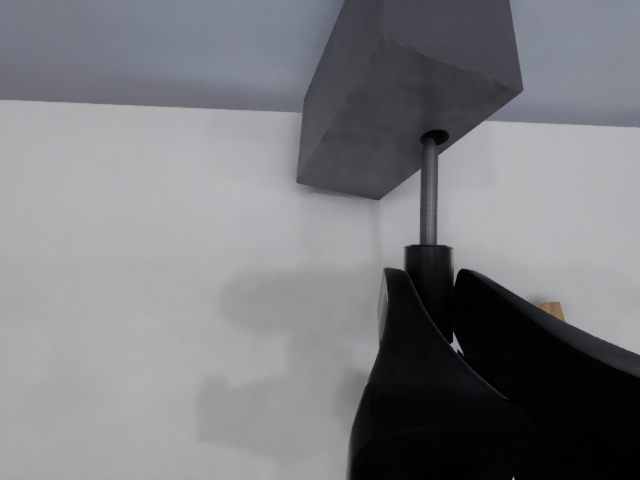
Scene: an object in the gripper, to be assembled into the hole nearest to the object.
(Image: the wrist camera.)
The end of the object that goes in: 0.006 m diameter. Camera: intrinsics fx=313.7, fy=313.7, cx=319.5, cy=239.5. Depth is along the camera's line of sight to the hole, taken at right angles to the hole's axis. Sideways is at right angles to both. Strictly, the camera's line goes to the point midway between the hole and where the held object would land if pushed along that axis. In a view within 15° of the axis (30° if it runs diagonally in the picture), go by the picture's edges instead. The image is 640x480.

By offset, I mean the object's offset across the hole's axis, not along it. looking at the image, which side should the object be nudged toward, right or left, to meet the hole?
right

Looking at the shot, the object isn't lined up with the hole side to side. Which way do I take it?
Right

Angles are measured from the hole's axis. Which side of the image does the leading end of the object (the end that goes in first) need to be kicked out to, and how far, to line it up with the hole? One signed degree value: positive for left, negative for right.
3°

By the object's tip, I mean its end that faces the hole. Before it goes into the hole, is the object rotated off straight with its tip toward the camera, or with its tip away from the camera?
It's rotated with its tip toward the camera.

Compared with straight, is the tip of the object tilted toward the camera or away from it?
The tip is tilted 13° toward the camera.

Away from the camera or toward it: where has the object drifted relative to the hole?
Toward it

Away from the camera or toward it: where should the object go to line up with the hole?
Away from it
